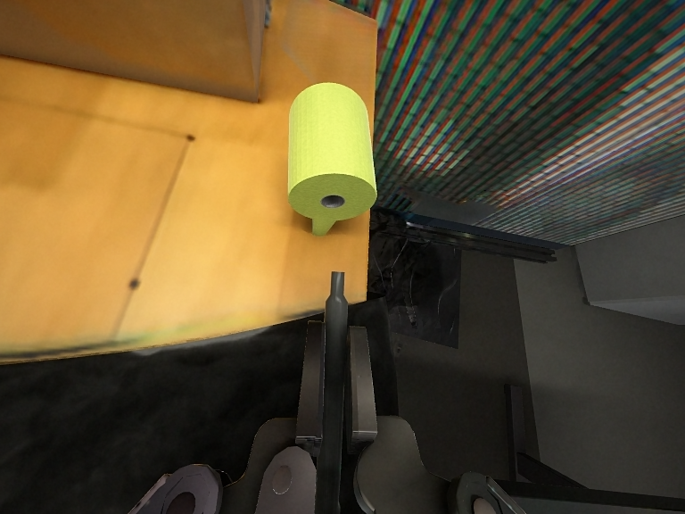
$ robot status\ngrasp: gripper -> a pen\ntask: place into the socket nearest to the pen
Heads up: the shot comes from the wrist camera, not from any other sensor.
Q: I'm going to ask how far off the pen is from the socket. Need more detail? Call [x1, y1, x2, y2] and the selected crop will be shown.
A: [220, 140, 450, 370]
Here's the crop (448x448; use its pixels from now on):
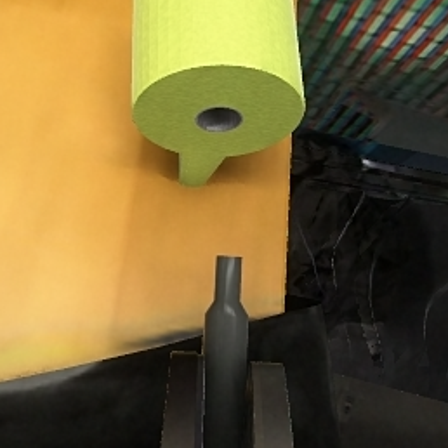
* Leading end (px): (229, 256)
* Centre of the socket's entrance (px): (219, 120)
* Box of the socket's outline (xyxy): [196, 107, 241, 131]
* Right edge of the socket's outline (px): (241, 119)
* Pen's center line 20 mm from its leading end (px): (224, 346)
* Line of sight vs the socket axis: 59°
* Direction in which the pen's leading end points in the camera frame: [0.05, -0.99, 0.09]
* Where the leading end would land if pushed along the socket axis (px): (222, 114)
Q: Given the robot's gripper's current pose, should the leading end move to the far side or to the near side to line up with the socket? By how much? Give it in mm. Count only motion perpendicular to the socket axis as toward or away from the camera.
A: 2 mm to the far side
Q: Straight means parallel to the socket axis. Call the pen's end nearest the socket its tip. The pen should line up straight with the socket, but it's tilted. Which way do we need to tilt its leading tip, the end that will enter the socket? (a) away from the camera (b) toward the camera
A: a
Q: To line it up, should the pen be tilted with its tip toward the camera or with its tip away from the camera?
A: Tilt it 11° with its tip away from the camera.
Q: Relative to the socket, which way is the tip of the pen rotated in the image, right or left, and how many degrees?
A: Right, 6 degrees
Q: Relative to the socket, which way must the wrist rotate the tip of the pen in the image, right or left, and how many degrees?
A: Left, 6 degrees
